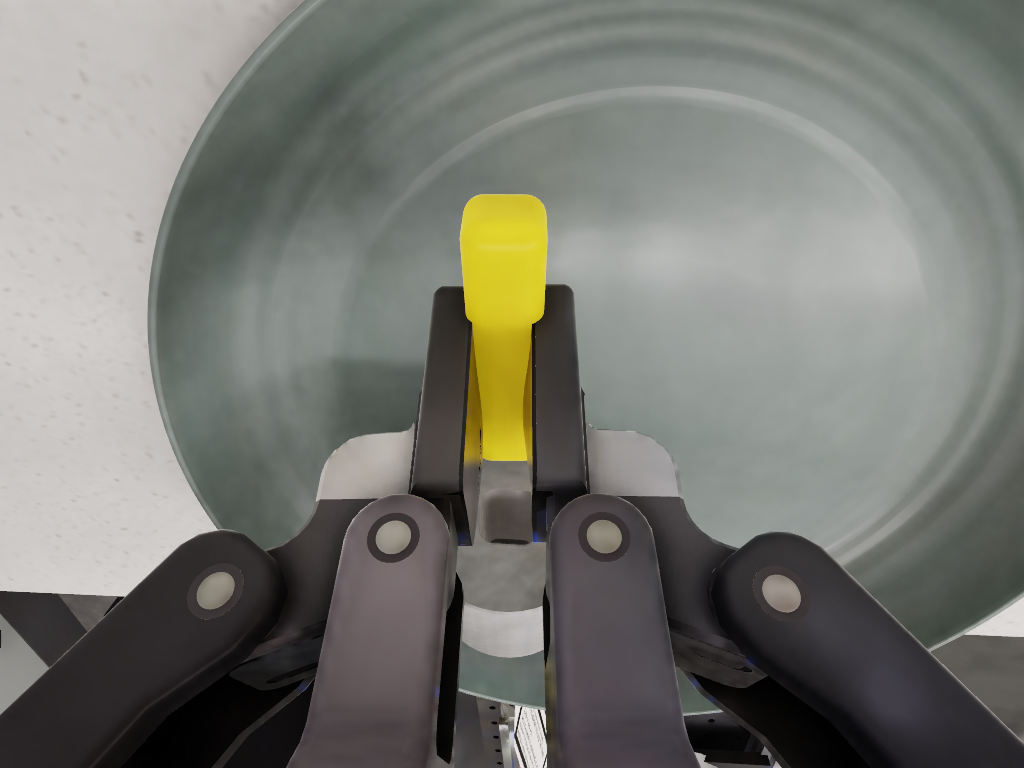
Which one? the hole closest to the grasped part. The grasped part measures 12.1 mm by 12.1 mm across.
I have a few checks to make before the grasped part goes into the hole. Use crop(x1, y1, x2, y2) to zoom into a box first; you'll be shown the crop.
crop(260, 220, 680, 640)
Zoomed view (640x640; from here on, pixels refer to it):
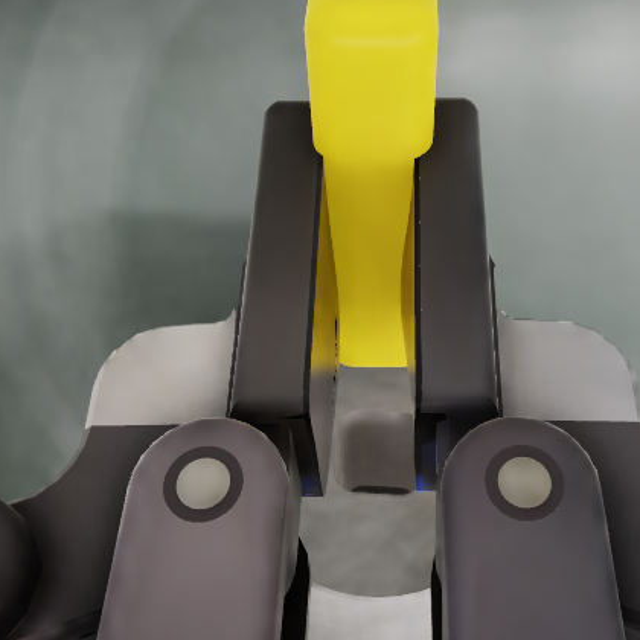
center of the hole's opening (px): [379, 451]
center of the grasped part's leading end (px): [376, 338]
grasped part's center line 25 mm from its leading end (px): [374, 205]
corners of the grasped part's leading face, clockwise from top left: [337, 306], [418, 307], [419, 374], [332, 372]
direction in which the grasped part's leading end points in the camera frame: [0.00, 0.68, 0.73]
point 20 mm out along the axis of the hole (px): [378, 391]
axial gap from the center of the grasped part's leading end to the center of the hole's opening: 30.0 mm
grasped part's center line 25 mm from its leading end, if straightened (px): [374, 220]
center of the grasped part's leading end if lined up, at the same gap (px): [377, 355]
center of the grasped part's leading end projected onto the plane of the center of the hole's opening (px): [378, 436]

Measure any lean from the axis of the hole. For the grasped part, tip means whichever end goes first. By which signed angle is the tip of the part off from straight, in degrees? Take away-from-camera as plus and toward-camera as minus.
-5°

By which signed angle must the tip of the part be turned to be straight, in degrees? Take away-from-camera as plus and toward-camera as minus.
+5°

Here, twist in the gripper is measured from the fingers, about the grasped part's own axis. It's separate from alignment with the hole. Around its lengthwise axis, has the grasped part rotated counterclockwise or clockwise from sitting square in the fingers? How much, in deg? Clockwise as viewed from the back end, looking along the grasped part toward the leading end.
1 degree clockwise

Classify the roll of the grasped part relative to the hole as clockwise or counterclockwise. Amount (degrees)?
3 degrees counterclockwise

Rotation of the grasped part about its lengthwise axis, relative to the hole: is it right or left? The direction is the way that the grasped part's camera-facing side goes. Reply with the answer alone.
right

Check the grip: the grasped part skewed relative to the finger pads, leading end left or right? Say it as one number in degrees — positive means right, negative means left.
0

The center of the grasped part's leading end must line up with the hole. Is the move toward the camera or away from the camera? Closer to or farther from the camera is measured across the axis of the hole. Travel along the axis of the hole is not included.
toward

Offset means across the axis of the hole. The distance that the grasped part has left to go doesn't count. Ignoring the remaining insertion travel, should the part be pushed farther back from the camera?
No.
